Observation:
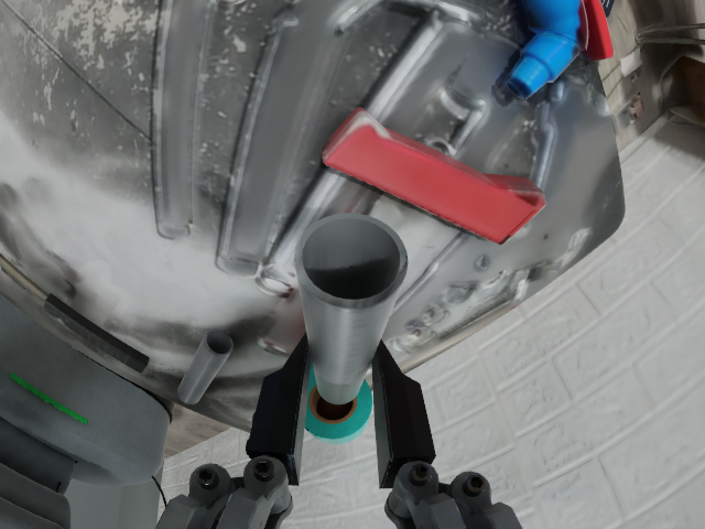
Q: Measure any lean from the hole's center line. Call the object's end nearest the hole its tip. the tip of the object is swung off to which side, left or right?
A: left

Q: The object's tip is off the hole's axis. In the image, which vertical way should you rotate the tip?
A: Down

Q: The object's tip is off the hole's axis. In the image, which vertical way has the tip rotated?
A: Up

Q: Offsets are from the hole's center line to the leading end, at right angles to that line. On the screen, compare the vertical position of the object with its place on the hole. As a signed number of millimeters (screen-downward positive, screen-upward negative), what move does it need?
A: +5.0 mm

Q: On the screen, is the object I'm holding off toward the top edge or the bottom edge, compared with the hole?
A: top

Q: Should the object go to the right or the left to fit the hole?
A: It should go to the left.

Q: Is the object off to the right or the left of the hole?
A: It's off to the right.

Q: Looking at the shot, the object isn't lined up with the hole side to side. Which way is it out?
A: Right
